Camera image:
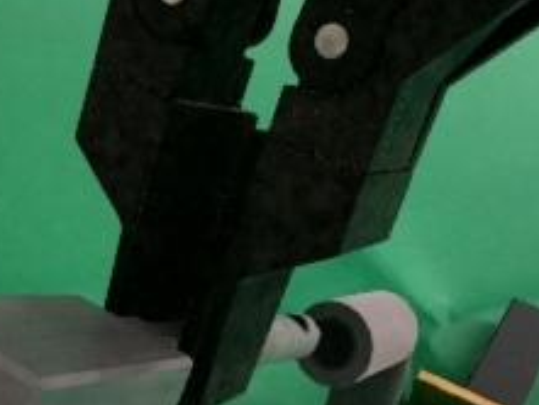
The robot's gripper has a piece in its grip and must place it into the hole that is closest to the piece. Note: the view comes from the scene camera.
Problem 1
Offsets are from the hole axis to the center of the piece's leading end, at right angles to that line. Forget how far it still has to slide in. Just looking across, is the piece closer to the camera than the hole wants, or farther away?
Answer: closer
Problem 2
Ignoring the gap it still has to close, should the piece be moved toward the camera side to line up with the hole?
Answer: No
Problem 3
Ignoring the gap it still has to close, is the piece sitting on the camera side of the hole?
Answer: Yes
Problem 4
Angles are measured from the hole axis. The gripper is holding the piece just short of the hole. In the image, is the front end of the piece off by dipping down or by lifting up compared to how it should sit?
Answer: down
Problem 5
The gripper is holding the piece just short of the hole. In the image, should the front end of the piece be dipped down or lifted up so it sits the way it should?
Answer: up
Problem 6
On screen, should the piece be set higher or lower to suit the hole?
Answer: lower
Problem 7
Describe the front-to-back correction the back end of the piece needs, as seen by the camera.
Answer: Leaning away from the camera
